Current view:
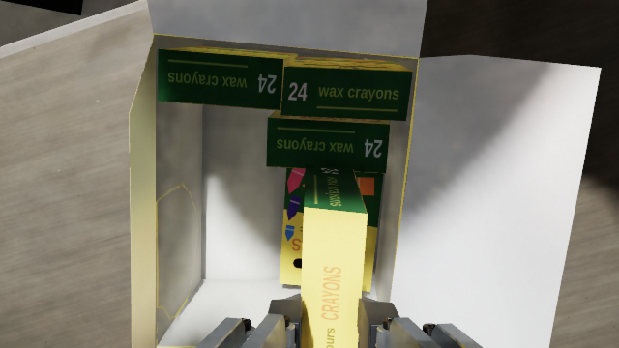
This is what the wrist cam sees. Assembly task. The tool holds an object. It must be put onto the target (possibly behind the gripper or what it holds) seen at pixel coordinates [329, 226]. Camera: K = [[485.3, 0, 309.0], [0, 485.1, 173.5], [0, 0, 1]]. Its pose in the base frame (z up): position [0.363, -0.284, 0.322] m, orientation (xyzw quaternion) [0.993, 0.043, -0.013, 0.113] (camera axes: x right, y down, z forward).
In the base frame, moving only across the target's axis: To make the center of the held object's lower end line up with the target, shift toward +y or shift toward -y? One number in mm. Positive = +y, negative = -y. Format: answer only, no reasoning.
-11.8
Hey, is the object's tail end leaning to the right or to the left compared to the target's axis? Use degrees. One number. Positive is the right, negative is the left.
-1
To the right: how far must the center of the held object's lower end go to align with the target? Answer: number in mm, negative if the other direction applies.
+2.7
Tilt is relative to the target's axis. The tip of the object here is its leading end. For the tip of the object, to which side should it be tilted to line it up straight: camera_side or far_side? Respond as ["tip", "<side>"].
["tip", "far_side"]
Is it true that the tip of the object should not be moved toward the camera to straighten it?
Yes
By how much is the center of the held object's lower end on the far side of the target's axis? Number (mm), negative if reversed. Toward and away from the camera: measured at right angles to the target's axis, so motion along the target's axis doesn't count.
-12.1
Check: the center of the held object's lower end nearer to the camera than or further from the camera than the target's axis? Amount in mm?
nearer, 12.1 mm
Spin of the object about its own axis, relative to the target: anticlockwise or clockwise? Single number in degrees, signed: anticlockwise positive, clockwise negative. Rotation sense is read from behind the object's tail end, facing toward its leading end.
+2
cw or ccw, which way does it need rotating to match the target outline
cw
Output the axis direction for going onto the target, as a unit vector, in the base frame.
[0.00, 0.00, -1.00]
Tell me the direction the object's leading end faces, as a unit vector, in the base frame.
[0.01, 0.06, -1.00]
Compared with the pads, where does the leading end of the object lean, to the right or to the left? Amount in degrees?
right, 2°
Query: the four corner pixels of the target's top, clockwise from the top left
(287, 158), (385, 167), (370, 291), (278, 283)
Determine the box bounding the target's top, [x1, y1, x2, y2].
[278, 158, 385, 291]
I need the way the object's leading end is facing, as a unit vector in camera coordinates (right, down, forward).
[0.05, -0.28, 0.96]
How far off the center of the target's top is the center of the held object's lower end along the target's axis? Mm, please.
68.6 mm
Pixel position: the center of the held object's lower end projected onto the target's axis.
(330, 265)
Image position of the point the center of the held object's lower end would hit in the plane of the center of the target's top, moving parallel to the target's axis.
(325, 210)
